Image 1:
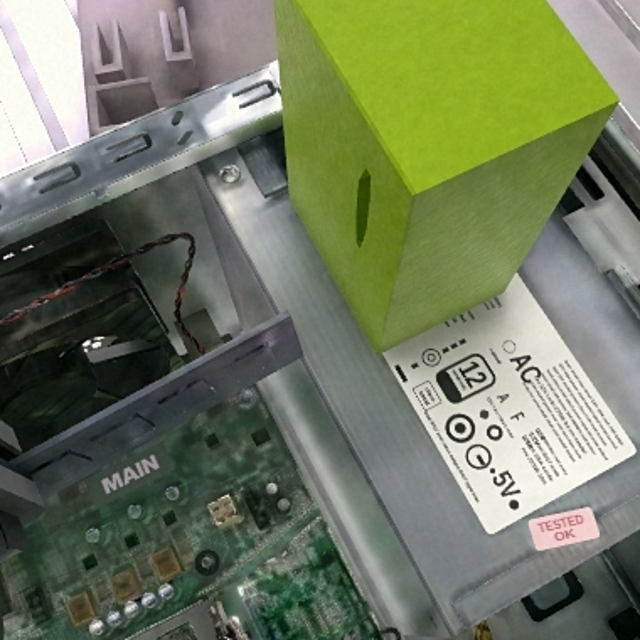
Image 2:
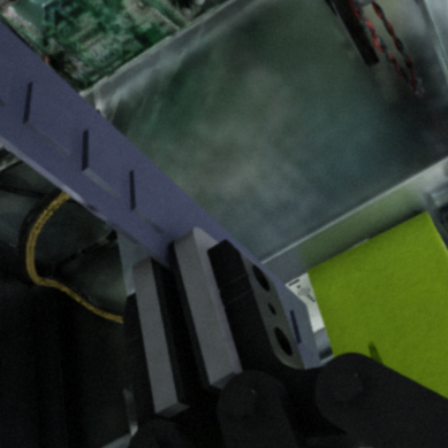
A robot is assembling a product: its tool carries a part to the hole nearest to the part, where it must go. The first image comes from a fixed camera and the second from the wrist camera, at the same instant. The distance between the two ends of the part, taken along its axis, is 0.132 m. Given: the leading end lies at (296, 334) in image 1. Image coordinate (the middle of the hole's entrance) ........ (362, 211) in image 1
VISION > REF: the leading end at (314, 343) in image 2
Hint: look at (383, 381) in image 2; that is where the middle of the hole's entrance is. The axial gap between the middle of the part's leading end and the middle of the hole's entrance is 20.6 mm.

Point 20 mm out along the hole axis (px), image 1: (267, 254)
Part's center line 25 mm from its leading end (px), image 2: (274, 308)
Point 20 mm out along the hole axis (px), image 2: (362, 362)
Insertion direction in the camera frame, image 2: [0.39, 0.45, 0.80]
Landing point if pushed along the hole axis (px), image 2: (338, 363)
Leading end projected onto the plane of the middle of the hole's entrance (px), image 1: (388, 291)

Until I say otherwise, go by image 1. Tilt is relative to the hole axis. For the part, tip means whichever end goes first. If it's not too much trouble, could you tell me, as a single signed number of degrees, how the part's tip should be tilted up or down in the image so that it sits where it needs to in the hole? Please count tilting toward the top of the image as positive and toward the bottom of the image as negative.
-3.1°

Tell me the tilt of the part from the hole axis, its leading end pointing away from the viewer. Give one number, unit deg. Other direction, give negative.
-3.7

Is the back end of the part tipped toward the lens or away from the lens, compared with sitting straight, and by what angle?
Away from the lens, 3.7°

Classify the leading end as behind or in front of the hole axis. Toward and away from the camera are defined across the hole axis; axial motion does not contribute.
Behind

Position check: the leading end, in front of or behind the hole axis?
Behind
